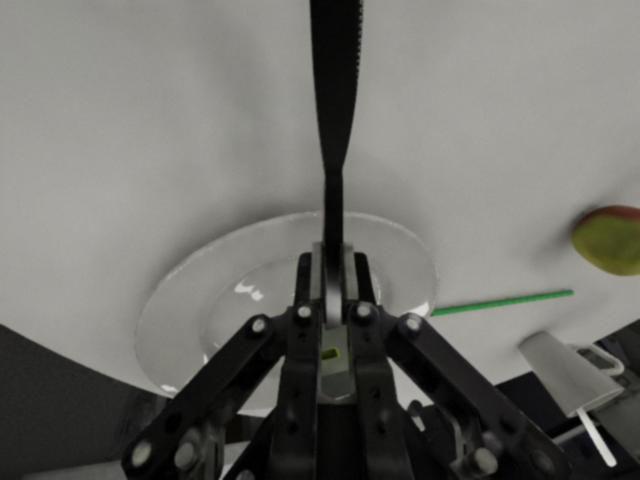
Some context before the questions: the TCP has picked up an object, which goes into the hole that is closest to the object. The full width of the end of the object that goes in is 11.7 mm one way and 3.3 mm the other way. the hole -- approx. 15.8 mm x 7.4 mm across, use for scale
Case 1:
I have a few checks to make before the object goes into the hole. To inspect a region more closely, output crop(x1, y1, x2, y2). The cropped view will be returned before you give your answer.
crop(270, 270, 370, 370)
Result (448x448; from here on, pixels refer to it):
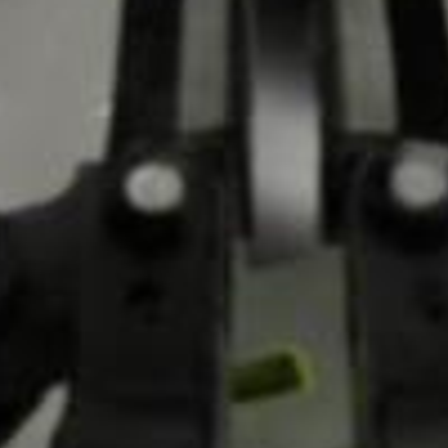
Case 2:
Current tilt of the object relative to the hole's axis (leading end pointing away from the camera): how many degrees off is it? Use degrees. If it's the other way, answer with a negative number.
2
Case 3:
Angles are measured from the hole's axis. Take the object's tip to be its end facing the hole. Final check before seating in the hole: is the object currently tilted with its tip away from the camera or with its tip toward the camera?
It is tilted with its tip 2° away from the camera.
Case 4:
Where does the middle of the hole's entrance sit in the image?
(255, 379)
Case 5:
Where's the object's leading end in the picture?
(278, 256)
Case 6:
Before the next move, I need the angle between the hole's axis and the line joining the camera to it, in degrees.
31°
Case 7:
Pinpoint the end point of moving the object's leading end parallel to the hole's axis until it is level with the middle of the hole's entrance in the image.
(254, 378)
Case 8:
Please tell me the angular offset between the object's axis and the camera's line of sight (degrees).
35°
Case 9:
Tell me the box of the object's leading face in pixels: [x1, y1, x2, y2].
[241, 240, 316, 273]
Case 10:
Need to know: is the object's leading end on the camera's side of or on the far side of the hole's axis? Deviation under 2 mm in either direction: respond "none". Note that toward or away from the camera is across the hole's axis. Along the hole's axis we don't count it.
none
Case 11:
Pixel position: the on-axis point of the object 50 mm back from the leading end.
(279, 24)
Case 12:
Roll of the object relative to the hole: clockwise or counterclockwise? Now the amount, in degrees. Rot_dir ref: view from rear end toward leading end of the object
Clockwise, 2°
